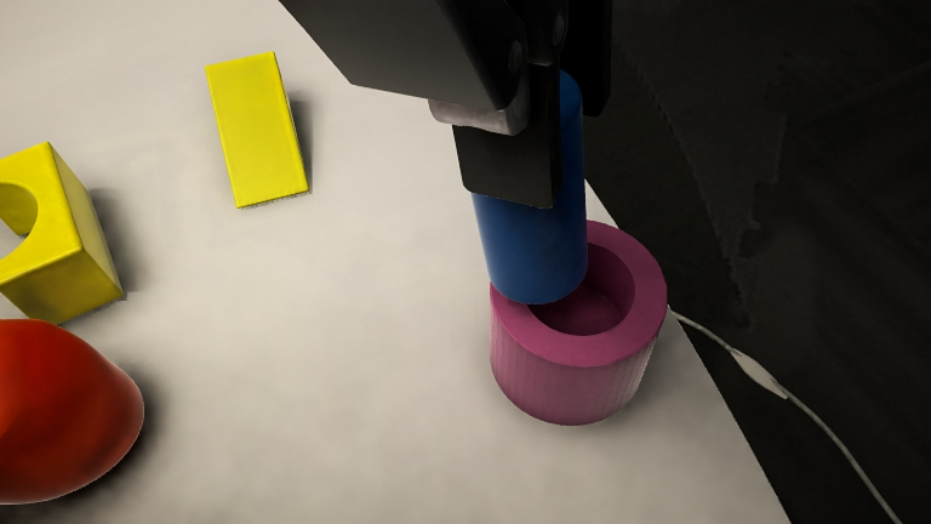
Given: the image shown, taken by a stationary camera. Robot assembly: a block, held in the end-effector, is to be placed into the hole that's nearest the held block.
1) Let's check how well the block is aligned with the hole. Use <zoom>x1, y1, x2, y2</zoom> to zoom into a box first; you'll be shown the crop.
<zoom>380, 130, 720, 470</zoom>
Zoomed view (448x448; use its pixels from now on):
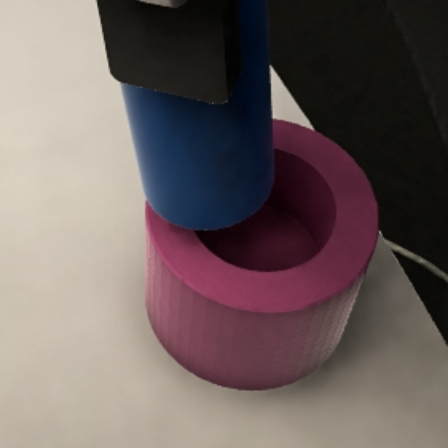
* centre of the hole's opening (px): x=261, y=206
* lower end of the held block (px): x=208, y=178
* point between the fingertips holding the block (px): x=213, y=21
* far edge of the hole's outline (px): x=268, y=147
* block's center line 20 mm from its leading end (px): x=200, y=117
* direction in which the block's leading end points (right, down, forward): [0.15, 0.63, 0.77]
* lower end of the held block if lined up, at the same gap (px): x=265, y=188
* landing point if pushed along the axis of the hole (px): x=206, y=196

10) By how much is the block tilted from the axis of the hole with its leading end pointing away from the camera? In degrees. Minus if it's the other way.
-2

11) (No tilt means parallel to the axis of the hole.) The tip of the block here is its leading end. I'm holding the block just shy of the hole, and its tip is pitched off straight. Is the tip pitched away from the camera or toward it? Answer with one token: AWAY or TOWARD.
TOWARD

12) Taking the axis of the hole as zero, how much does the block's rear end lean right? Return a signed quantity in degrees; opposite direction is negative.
-8

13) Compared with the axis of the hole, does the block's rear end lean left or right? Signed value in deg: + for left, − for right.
8
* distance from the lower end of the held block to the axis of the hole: 12.7 mm
